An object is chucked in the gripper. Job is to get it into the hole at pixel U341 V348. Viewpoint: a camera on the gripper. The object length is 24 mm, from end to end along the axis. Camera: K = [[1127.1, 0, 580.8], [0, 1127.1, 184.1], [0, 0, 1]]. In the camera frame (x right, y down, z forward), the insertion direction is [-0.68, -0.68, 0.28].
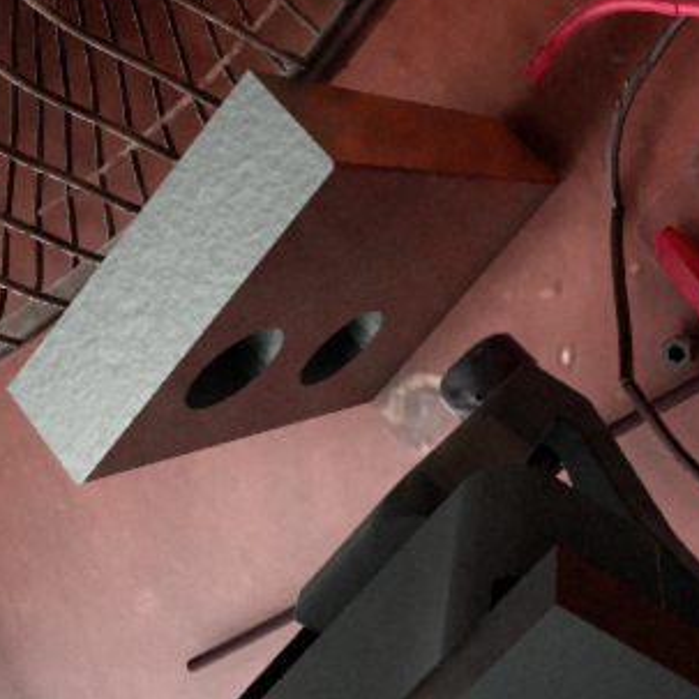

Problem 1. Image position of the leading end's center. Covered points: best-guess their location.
(469, 360)
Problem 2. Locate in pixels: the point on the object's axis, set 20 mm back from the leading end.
(546, 445)
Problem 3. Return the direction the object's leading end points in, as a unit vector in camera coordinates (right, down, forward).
[-0.68, -0.68, 0.28]
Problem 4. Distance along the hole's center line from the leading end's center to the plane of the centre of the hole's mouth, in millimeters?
19.6 mm
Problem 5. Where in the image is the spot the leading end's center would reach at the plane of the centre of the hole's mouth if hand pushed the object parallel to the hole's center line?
(397, 281)
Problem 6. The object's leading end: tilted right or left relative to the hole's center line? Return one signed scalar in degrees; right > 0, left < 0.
0
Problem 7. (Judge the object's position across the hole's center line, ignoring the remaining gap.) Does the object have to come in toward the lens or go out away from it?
out
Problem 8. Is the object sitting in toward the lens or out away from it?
in
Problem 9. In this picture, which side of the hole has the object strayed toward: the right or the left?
It has strayed toward the right.
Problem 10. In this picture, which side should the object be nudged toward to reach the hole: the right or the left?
It should be nudged toward the left.
